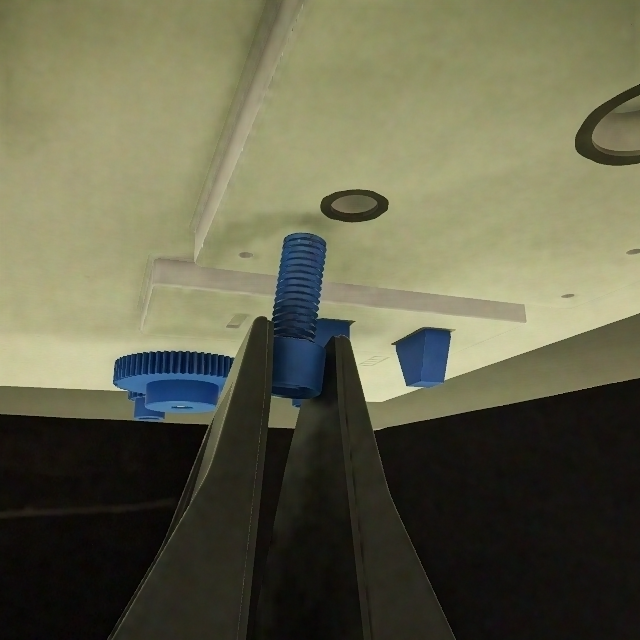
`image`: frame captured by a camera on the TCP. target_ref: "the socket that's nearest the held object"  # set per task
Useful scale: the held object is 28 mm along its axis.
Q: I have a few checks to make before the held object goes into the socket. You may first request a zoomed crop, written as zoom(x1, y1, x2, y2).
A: zoom(200, 160, 470, 430)
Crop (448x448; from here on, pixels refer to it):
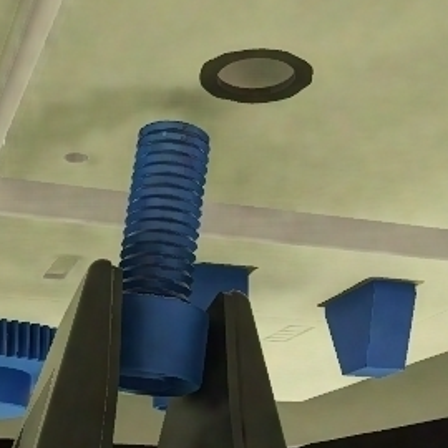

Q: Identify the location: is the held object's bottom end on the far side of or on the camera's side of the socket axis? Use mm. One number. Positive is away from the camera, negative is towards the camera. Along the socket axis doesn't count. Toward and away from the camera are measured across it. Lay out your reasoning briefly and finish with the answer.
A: Leading end at (174, 137), socket at (256, 77)
Gap along the axis ≈ 6.1 mm
Pushed straight in, it lands at (174, 88)
Its miss has a component of 8.5 px away from the camera
Scale that way ≈ 4.16 px/mm
Offset = 8.5 / 4.16 = 2.0 mm
So: 2.0

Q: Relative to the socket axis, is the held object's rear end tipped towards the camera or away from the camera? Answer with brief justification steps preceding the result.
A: Leading end at (174, 137)
20 mm back along its center line: (153, 306)
If it were straight, that would be at (176, 309)
The difference has a component of 1.3 px towards the camera
At about 2.4 px/mm, that's 1.3 / 2.4 = 0.5 mm
Its rear end leans asin(0.5 / 20) = 1° that way, so its leading end points away from the camera
So: towards

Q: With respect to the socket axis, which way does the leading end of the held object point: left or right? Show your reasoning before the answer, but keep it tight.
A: Leading end at (174, 137)
20 mm back along its center line: (153, 306)
If it were straight, that would be at (176, 309)
The difference has a component of 23.1 px left
At about 9.38 px/mm, that's 23.1 / 9.38 = 2.5 mm
Its rear end leans asin(2.5 / 20) = 7° that way, so its leading end points right
So: right
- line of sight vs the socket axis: 62°
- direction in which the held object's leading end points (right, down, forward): [0.11, -0.94, 0.31]
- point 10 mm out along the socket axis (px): (259, 159)
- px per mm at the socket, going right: 8.9
